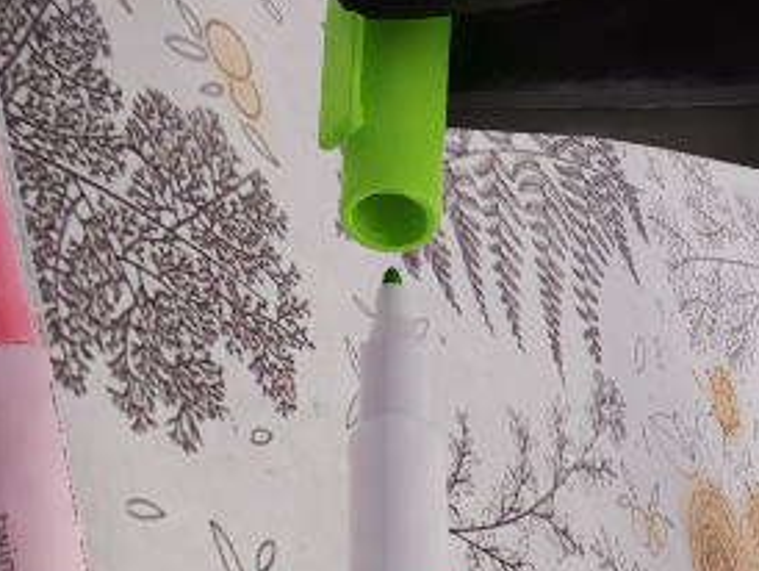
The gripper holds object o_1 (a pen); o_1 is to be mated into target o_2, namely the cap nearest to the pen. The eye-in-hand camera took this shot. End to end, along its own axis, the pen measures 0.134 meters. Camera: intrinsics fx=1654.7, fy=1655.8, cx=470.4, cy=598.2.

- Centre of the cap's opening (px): [389, 219]
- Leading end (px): [391, 267]
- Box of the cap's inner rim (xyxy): [351, 193, 427, 245]
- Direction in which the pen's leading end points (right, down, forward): [-0.04, -0.87, 0.49]
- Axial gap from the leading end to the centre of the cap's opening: 3.1 mm
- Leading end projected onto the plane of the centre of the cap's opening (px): [393, 245]

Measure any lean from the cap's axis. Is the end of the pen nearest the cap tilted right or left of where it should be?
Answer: left

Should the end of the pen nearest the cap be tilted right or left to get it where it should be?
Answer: right

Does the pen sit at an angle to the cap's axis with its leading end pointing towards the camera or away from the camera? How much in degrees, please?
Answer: Away, 1°

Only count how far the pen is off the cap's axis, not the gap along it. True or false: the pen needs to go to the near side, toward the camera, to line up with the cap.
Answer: True
